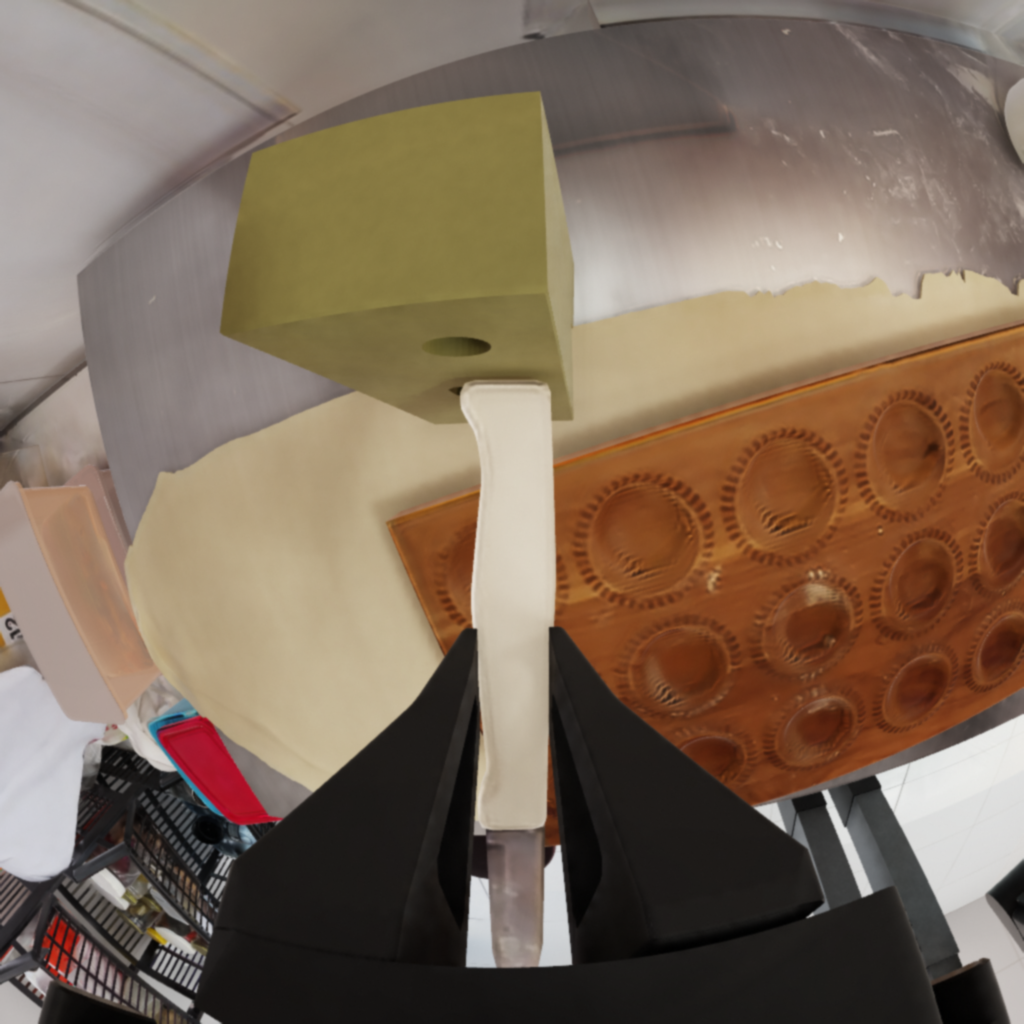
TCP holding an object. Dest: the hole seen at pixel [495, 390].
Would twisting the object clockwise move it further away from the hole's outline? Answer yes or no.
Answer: Yes
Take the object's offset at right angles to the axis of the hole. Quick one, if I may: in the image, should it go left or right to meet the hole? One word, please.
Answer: left
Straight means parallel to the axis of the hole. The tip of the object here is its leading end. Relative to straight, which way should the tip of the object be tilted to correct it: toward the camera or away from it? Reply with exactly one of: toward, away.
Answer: toward
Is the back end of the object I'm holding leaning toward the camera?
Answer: Yes.
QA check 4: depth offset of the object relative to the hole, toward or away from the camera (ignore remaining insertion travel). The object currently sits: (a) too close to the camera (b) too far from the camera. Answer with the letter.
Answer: a
